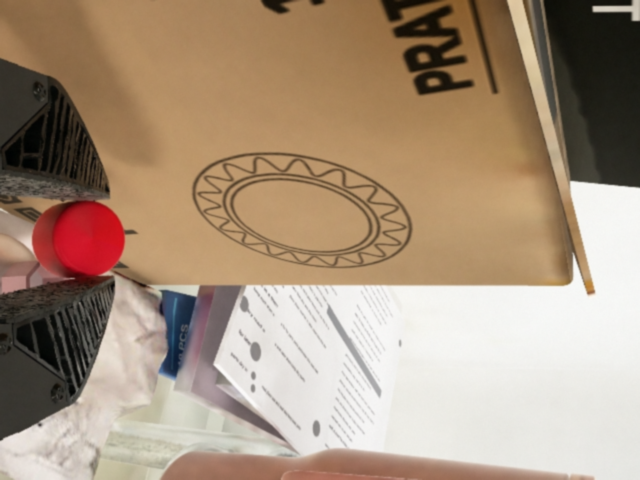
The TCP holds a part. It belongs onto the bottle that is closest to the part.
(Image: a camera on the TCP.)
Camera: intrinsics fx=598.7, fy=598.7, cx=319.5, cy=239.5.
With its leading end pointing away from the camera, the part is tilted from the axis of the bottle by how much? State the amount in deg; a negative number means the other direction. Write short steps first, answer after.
Leading end at [68, 240]
10 mm back along its center line: [83, 239]
If it were straight, that would be at [91, 238]
The difference has a component of 6.8 px nearer to the camera
At about 2.52 px/mm, that's 6.8 / 2.52 = 2.7 mm
Its rear end leans asin(2.7 / 10) = 16° that way, so its leading end points further from the camera
Answer: 16
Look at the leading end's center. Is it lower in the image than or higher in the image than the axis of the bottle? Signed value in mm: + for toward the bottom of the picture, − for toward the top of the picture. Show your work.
Leading end at [68, 240], bottle at [49, 286]
Gap along the axis ≈ 14.0 mm
Pushed straight on, it lands at [37, 242]
Its miss has a component of 43.8 px toward the top of the picture
Scale that way ≈ 3.02 px/mm
Offset = 43.8 / 3.02 = 14.5 mm
Answer: -14.5
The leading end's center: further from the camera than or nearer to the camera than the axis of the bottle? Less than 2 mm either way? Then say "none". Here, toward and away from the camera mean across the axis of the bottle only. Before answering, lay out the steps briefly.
Leading end at [68, 240], bottle at [49, 286]
Gap along the axis ≈ 14.0 mm
Pushed straight on, it lands at [37, 242]
Its miss has a component of 9.9 px nearer to the camera
Scale that way ≈ 2.56 px/mm
Offset = 9.9 / 2.56 = 3.9 mm
Answer: nearer
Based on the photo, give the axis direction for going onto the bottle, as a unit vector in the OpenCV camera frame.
[-0.90, 0.06, 0.43]
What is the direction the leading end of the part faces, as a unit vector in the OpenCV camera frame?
[-0.75, 0.04, 0.66]
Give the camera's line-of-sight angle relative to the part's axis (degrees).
26°
